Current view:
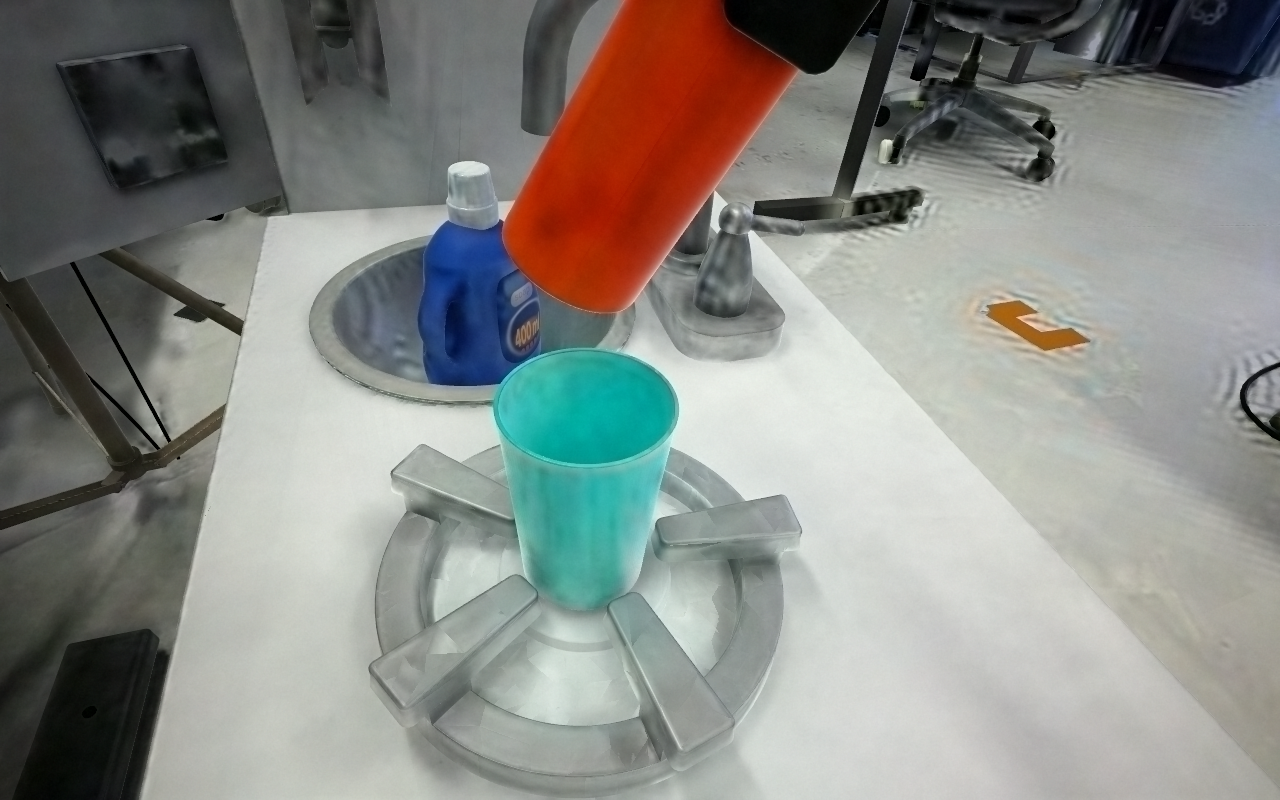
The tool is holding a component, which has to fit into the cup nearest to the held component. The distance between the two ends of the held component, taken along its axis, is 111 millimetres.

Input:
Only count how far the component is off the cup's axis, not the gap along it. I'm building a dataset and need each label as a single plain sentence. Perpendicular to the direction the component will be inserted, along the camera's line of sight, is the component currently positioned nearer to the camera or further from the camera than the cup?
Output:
It is positioned further from the camera.
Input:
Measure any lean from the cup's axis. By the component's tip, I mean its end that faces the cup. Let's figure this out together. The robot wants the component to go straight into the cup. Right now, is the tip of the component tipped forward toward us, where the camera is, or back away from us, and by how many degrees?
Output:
Back away from us, 4 degrees.
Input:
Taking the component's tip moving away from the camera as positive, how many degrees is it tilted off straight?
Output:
4°
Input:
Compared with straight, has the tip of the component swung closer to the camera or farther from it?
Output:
farther
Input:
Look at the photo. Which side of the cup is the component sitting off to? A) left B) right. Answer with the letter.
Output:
A
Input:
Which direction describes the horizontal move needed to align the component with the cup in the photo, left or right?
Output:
Right
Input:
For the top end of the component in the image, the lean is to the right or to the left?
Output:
right
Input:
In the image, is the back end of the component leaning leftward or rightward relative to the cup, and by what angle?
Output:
Rightward, 26°
